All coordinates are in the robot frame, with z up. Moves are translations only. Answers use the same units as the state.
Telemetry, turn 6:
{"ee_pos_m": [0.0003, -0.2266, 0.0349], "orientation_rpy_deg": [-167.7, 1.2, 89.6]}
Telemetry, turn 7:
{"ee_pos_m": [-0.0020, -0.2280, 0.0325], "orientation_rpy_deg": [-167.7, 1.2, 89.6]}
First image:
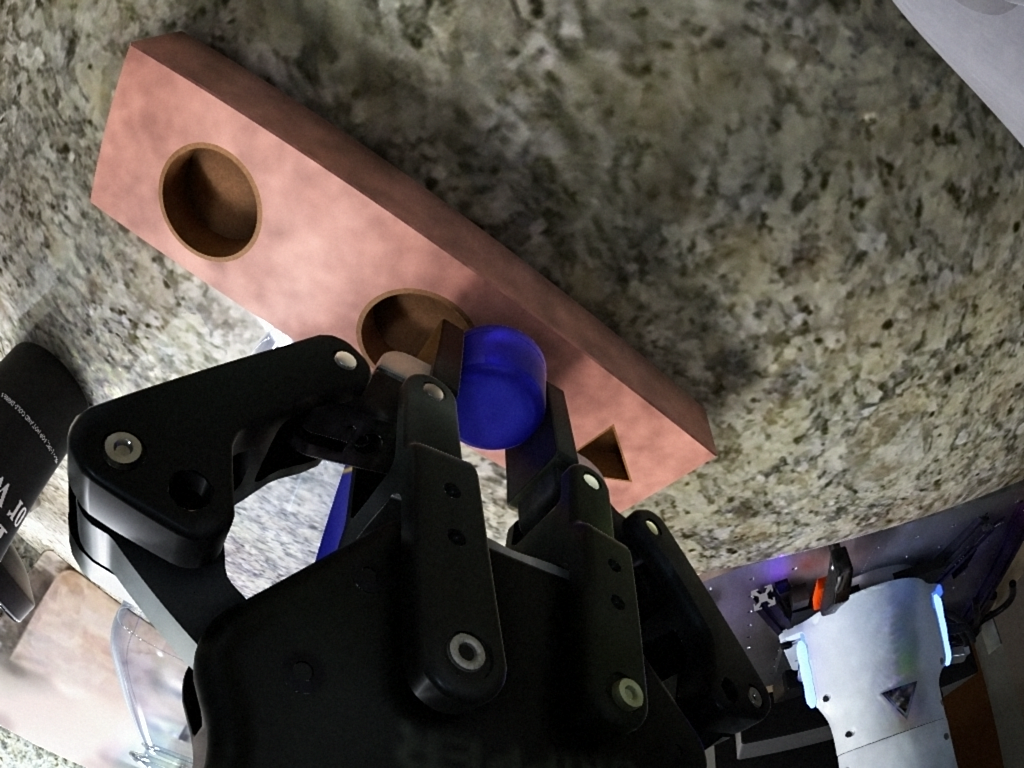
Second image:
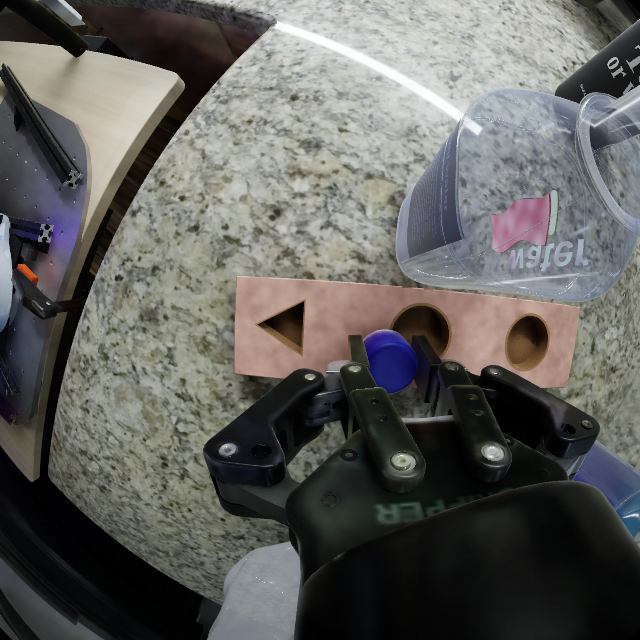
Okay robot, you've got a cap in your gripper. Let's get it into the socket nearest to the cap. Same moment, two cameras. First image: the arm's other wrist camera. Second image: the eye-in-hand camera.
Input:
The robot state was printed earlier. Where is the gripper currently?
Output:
[-0.0020, -0.2280, 0.0325]
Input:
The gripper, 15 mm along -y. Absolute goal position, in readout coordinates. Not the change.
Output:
[-0.0020, -0.2430, 0.0325]
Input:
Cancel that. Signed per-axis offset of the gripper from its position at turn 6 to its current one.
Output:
[-0.0023, -0.0014, -0.0024]
